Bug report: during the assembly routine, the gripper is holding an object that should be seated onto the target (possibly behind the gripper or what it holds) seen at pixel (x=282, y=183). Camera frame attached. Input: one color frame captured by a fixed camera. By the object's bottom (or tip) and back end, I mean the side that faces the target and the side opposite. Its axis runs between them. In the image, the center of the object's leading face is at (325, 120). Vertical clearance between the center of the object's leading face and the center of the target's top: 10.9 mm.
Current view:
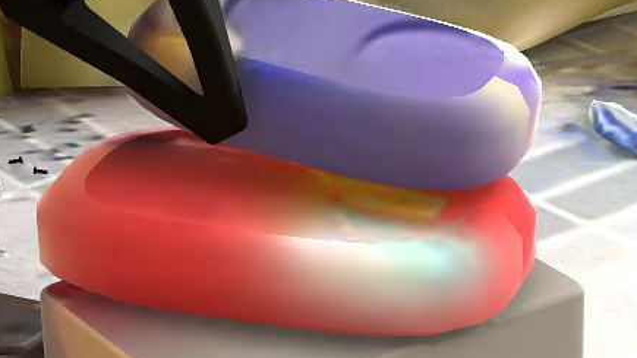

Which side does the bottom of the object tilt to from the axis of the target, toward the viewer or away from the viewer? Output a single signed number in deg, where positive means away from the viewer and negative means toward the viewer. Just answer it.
3
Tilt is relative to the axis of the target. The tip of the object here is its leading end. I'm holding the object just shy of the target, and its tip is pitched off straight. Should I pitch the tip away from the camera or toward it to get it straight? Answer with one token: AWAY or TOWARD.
TOWARD
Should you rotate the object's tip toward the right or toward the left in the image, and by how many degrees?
Toward the right, 7°
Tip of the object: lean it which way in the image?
Right
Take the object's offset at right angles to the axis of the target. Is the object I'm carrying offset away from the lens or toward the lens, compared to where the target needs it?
It's offset away from the lens.
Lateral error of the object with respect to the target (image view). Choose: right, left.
Right
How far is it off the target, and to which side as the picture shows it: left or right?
14.2 mm to the right
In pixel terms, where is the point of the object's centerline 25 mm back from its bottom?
(333, 48)
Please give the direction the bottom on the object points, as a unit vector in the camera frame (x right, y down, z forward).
[-0.10, 0.88, 0.47]
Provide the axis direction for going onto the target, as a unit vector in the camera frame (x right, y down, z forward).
[0.01, 0.91, 0.42]
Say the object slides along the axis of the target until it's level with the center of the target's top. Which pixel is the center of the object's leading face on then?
(326, 151)
